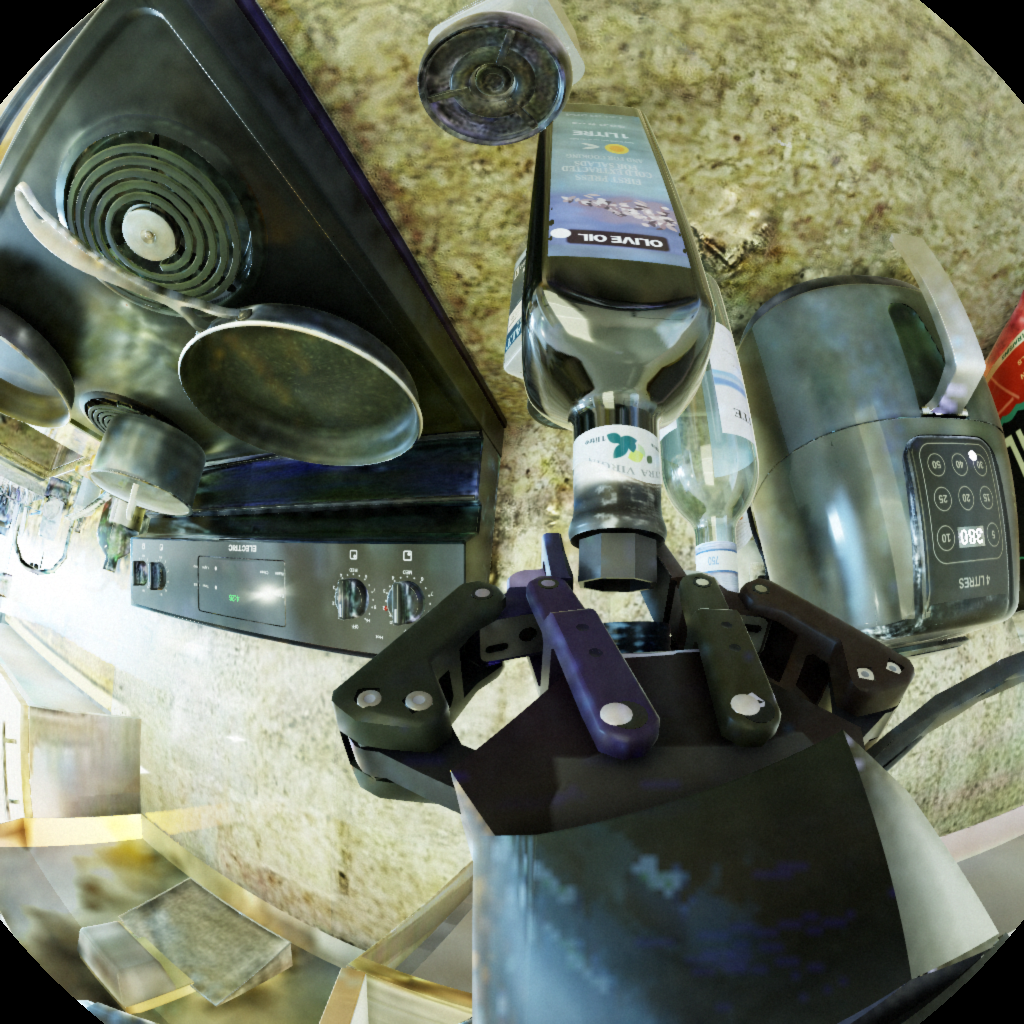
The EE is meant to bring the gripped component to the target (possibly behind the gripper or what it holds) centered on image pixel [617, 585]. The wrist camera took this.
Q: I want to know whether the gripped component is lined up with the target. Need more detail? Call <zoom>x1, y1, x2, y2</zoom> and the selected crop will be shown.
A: <zoom>510, 520, 670, 680</zoom>
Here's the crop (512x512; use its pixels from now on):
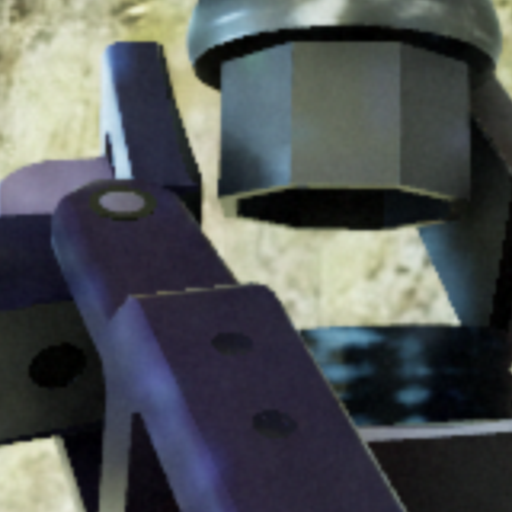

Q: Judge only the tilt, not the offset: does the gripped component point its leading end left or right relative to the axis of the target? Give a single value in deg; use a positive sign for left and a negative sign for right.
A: 3

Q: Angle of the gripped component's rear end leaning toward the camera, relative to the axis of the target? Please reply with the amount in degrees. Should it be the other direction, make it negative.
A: 1

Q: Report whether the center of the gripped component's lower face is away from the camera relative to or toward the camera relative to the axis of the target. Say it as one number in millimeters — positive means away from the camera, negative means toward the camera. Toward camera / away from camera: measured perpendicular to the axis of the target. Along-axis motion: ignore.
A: -5.3
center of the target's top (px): (342, 209)
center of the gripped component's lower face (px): (346, 345)
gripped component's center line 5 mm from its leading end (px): (347, 396)
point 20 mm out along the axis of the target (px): (336, 405)
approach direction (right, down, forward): [0.08, -0.94, 0.34]
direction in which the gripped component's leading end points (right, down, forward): [0.02, -0.93, 0.36]
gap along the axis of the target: 14.5 mm
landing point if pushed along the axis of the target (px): (350, 199)
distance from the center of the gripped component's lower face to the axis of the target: 5.4 mm
